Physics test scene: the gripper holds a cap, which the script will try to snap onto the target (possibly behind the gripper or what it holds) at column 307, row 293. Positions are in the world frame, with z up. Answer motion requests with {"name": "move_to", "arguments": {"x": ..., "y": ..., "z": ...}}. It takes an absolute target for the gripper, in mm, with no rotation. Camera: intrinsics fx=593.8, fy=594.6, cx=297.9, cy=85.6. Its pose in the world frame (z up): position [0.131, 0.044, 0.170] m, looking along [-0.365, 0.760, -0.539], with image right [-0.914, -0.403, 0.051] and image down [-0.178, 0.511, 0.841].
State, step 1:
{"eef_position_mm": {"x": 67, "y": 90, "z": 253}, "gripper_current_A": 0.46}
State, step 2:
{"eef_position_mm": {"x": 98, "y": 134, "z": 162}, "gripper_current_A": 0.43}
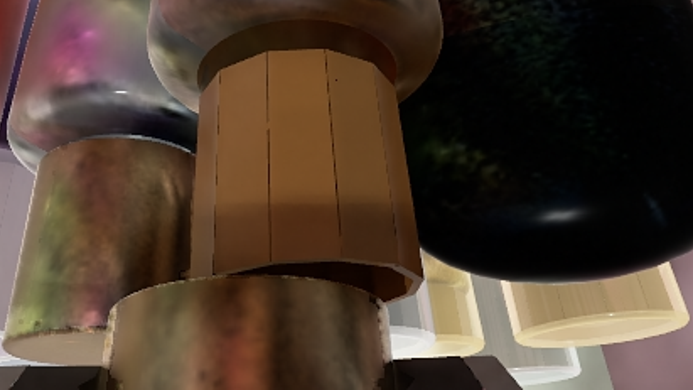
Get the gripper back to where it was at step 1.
{"name": "move_to", "arguments": {"x": 67, "y": 90, "z": 253}}
